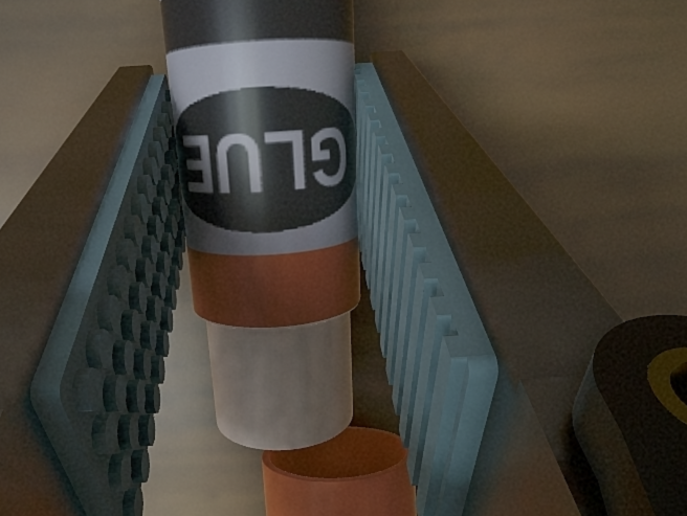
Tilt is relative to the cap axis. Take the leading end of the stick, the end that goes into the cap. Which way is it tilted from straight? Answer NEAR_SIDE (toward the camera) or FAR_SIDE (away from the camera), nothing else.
FAR_SIDE
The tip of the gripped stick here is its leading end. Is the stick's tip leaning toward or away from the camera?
It's leaning away from the camera.
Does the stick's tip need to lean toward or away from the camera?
It needs to lean toward the camera.
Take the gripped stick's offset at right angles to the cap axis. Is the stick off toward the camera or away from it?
toward
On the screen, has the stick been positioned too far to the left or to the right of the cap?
It has been positioned too far to the left.
